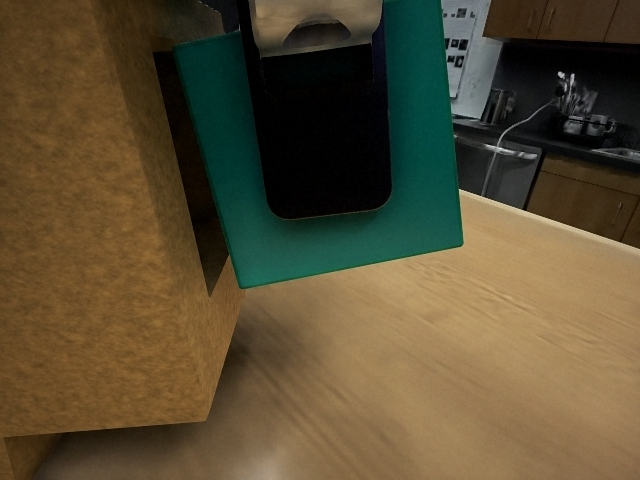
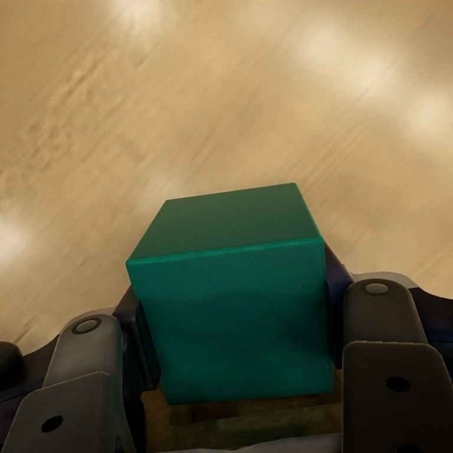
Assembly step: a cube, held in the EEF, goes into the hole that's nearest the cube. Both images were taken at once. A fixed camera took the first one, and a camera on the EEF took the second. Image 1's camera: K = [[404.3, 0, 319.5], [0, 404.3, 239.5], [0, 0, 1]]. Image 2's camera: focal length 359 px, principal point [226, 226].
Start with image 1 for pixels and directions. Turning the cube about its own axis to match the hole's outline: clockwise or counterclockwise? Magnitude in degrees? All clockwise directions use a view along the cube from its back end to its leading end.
Counterclockwise, 6°
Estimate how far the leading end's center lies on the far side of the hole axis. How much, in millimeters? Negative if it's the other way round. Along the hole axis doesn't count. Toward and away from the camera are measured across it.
0.6
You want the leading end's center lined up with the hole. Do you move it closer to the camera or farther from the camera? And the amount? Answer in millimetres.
Closer, 0.6 mm
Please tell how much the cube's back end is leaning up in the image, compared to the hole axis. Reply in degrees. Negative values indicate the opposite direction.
6
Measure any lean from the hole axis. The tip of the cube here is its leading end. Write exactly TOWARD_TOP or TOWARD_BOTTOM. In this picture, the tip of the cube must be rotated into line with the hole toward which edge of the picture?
TOWARD_TOP
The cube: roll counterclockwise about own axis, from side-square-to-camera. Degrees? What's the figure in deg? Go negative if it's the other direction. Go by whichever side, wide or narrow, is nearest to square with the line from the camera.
5
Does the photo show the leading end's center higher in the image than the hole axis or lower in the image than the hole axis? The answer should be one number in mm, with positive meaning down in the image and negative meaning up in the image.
2.1
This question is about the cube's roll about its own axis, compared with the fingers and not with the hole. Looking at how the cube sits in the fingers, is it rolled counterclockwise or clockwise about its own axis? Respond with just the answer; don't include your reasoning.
Clockwise
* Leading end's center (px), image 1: [230, 163]
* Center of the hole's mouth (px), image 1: [213, 156]
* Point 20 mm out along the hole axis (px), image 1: [300, 147]
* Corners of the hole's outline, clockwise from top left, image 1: [147, 33], [216, 46], [245, 217], [209, 299]
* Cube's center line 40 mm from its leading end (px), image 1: [401, 128]
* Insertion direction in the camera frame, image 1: [-1.00, 0.09, 0.02]
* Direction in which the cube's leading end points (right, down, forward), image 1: [-0.98, 0.19, 0.04]
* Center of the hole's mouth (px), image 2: [250, 356]
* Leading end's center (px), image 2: [248, 343]
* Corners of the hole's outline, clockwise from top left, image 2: [183, 325], [305, 309], [350, 401], [168, 425]
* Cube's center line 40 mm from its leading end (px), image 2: [229, 229]
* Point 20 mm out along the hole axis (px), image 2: [243, 300]
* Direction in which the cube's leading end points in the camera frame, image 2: [0.15, 0.92, 0.37]
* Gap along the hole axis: 3.5 mm
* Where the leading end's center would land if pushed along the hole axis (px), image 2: [249, 352]
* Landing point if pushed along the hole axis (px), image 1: [215, 165]
